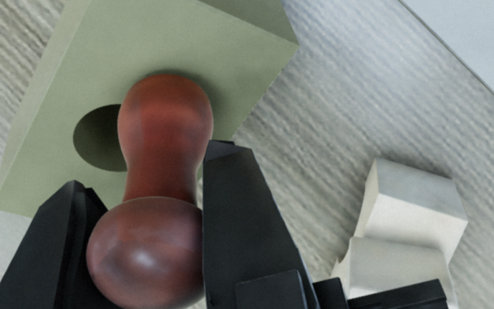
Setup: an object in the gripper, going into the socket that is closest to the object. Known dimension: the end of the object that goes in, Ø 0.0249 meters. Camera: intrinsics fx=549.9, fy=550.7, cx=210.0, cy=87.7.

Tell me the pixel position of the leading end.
(166, 107)

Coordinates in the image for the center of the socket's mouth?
(119, 139)

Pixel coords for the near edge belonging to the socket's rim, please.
(117, 104)

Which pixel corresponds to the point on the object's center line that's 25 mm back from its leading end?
(162, 175)

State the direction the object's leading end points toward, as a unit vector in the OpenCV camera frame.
[-0.02, -0.61, 0.79]

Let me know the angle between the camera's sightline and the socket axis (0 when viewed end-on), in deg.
43

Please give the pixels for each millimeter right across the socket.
3.5

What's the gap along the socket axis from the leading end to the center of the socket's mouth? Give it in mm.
2.3 mm

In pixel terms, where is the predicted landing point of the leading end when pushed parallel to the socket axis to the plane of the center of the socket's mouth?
(166, 102)

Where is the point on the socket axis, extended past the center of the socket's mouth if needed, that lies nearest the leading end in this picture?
(119, 145)

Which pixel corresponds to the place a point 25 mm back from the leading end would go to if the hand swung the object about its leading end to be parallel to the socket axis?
(172, 175)

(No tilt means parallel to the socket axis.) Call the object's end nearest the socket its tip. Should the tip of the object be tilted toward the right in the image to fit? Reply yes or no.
no

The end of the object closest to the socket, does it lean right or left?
It leans right.

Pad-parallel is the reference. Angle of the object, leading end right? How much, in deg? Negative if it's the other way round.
2

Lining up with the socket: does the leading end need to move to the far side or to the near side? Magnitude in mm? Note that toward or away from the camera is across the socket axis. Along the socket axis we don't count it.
13.2 mm to the far side

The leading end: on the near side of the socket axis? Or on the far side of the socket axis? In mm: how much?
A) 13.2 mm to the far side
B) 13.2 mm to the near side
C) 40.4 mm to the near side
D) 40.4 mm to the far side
B

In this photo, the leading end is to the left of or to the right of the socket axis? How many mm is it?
13.2 mm right
